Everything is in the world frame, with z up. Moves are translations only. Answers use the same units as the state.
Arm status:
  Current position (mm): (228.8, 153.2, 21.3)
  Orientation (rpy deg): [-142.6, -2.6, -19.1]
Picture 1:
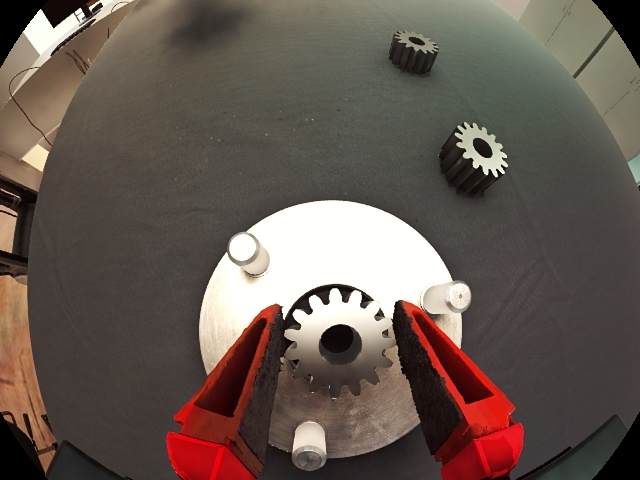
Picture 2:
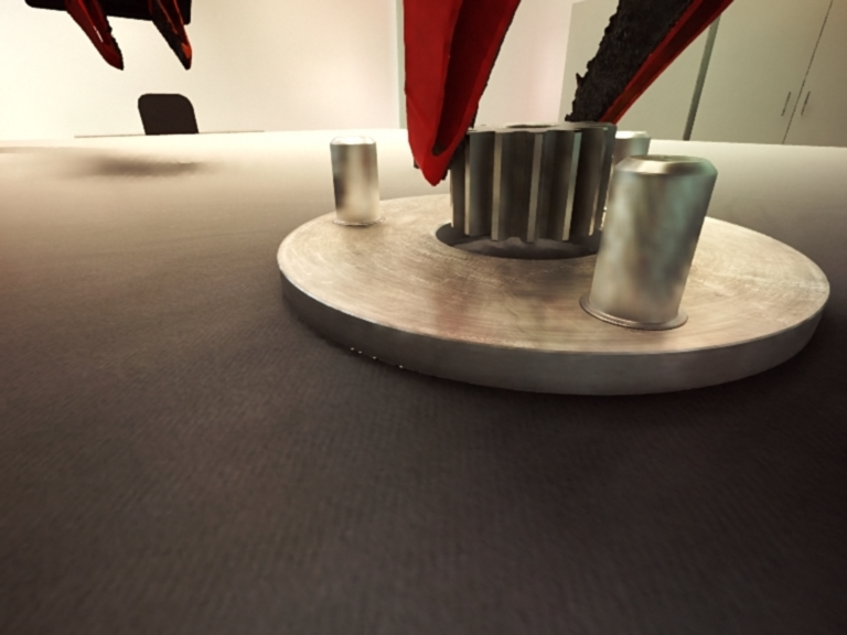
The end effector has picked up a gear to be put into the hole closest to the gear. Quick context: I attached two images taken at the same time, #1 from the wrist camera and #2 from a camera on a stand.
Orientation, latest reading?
[-142.6, -2.6, -19.1]

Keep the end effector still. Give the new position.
(228.8, 153.2, 21.3)
